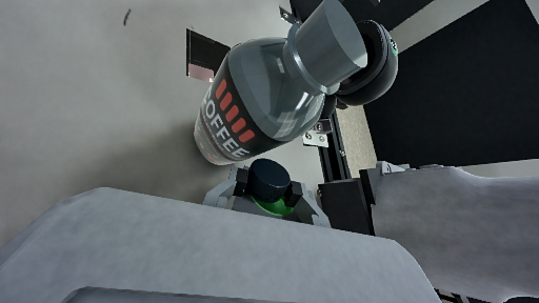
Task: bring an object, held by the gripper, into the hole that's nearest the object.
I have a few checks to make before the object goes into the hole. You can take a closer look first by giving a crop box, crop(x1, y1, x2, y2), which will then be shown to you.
crop(210, 120, 330, 240)
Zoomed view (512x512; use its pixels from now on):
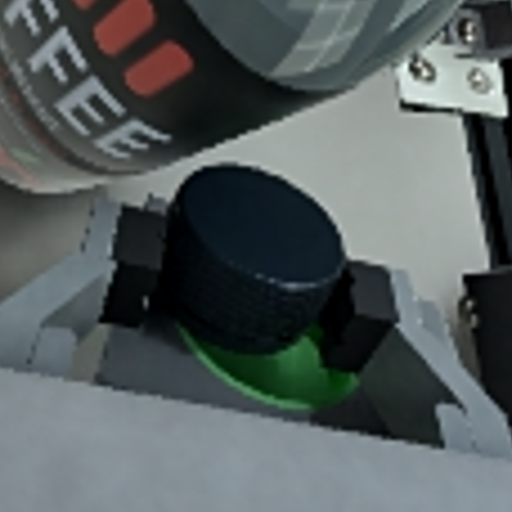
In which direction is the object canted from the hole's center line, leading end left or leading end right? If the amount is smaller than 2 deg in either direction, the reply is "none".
none
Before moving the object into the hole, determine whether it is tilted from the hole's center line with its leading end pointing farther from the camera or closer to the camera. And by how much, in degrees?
farther, 4 deg
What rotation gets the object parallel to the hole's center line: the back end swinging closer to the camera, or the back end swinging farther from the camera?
farther
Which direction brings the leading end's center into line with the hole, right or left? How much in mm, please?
right, 11 mm
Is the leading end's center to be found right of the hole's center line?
no
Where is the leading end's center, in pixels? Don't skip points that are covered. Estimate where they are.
(231, 282)
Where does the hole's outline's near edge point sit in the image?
(237, 381)
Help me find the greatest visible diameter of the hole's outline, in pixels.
198 px
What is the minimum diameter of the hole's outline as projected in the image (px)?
119 px
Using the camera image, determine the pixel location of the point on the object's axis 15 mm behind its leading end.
(257, 232)
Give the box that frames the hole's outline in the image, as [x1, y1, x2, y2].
[177, 254, 353, 402]
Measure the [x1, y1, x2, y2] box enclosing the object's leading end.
[146, 221, 311, 355]
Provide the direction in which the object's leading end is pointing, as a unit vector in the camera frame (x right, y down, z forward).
[-0.39, 0.79, 0.47]
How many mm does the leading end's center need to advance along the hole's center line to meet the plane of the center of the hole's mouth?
4 mm
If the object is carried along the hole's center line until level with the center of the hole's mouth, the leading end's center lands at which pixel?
(223, 296)
